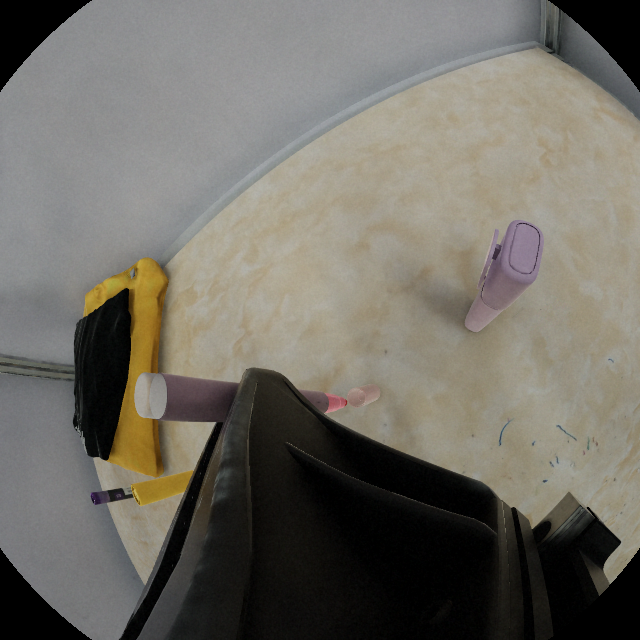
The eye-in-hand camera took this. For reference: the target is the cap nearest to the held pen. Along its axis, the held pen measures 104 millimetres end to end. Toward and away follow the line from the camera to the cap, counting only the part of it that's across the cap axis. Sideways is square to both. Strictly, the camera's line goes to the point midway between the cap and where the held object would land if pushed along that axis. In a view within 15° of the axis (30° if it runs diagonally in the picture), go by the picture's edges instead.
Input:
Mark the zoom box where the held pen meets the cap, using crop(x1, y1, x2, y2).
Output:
crop(320, 340, 420, 440)
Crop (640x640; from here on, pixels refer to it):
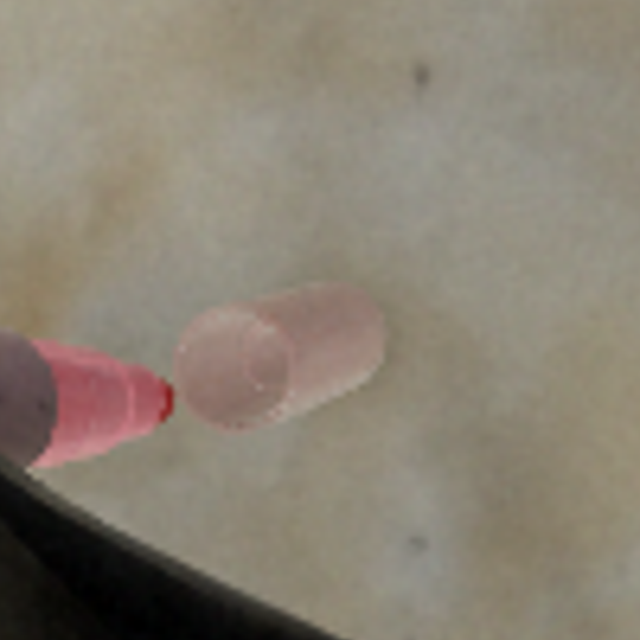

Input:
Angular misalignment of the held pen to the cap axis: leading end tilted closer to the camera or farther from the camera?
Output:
closer

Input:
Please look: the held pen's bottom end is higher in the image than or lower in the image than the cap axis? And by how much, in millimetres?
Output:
lower, 0.6 mm

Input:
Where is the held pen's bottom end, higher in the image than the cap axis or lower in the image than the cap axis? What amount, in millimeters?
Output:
lower, 0.6 mm
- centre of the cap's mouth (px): (233, 369)
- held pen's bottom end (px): (164, 400)
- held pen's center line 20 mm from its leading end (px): (37, 404)
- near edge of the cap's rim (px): (286, 351)
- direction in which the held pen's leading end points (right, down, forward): [0.54, 0.24, 0.81]
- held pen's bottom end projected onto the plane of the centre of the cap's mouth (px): (241, 373)
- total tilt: 10°
